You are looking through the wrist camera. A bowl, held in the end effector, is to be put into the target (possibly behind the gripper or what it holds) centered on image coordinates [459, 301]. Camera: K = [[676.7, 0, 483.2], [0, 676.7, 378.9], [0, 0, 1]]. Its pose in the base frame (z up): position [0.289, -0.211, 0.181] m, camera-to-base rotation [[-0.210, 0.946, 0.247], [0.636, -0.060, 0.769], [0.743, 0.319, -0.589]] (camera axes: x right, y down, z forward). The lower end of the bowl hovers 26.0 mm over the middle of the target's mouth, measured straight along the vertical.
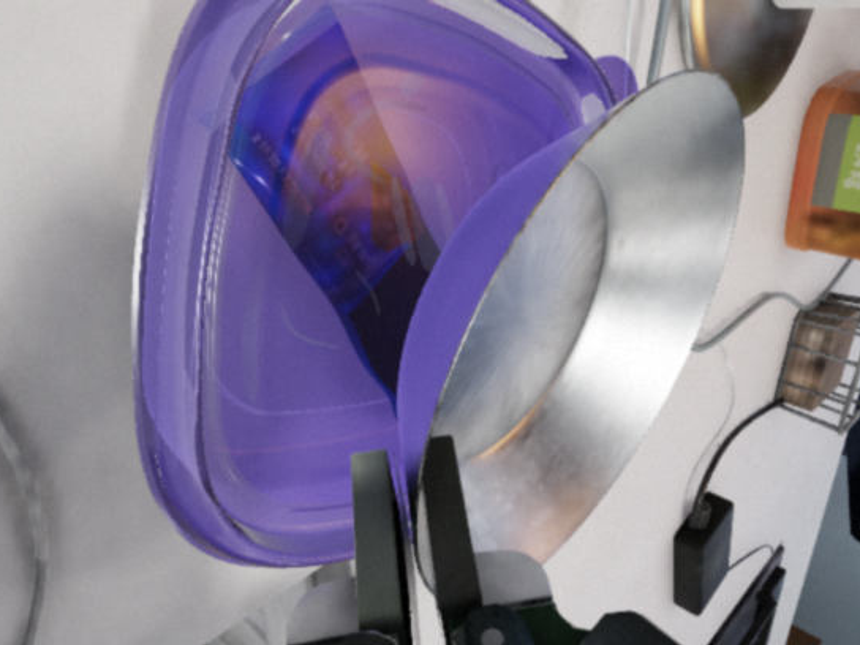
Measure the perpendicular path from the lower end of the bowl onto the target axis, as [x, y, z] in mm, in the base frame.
[1.5, 7.2, 0.0]
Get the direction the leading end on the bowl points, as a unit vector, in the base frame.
[-0.14, -0.11, -0.98]
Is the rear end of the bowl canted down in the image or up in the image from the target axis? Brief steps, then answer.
Leading end at [514, 319]
20 mm back along its center line: [578, 351]
If it were straight, that would be at [577, 341]
The difference has a component of 9.5 px down in the image
At about 4.08 px/mm, that's 9.5 / 4.08 = 2.3 mm
Its rear end leans asin(2.3 / 20) = 7° that way, so its leading end points up in the image
Final answer: Down
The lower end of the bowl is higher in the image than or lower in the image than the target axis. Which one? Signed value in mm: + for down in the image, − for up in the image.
-0.1
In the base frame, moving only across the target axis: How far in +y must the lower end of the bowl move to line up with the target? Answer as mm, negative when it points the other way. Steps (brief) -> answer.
Move down in the image ≈ 0.1 mm, along [0.98, -0.19, 0.00]
Move away from the camera ≈ 7.4 mm, along [0.19, 0.98, 0.00]
y: 0.1 × -0.19 + 7.4 × 0.98 = 7.2 mm
Final answer: 7.2
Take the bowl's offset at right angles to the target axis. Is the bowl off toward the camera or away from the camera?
toward the camera
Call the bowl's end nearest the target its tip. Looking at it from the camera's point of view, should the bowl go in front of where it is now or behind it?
behind
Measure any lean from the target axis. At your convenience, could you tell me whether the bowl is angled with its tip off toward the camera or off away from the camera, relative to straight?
Toward
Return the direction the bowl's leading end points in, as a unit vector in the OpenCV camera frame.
[-0.77, -0.44, 0.46]
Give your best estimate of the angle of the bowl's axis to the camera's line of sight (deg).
62°
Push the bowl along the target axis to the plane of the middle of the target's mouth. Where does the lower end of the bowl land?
[444, 295]
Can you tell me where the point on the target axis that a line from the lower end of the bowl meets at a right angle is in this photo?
[529, 325]
